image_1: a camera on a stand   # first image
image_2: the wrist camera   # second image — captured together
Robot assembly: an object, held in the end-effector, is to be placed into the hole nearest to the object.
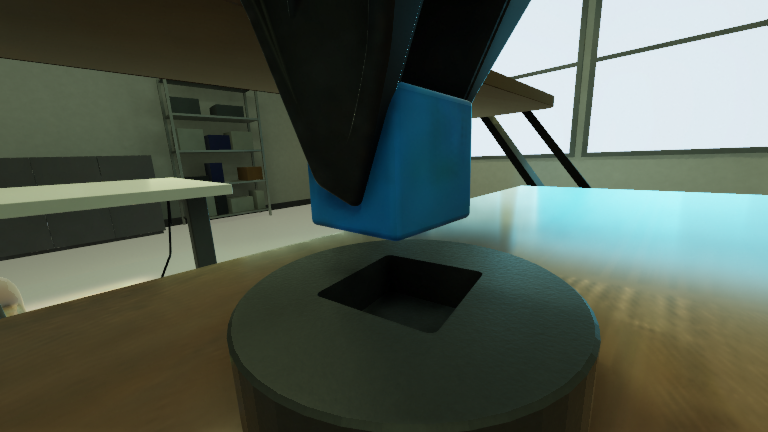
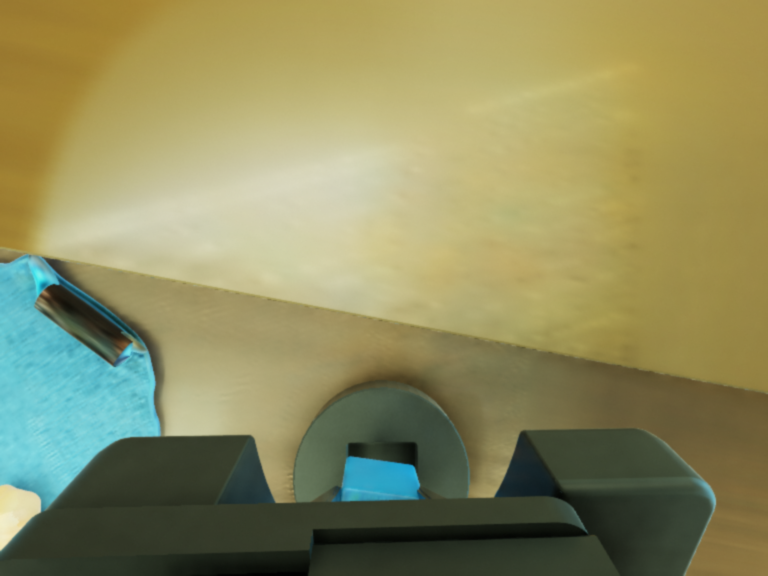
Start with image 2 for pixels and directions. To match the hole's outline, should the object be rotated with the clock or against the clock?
against
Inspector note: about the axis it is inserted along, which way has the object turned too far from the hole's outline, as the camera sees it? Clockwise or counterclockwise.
clockwise
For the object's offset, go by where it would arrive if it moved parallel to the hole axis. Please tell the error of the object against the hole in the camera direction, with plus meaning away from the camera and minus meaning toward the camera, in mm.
-1.5 mm
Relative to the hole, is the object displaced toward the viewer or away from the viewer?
Toward the viewer
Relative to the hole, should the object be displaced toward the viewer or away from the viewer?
Away from the viewer
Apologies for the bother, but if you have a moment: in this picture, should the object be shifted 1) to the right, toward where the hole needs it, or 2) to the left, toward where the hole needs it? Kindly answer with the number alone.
1
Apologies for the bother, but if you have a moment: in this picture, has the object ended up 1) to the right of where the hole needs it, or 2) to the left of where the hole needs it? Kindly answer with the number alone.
2
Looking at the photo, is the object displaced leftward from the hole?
Yes
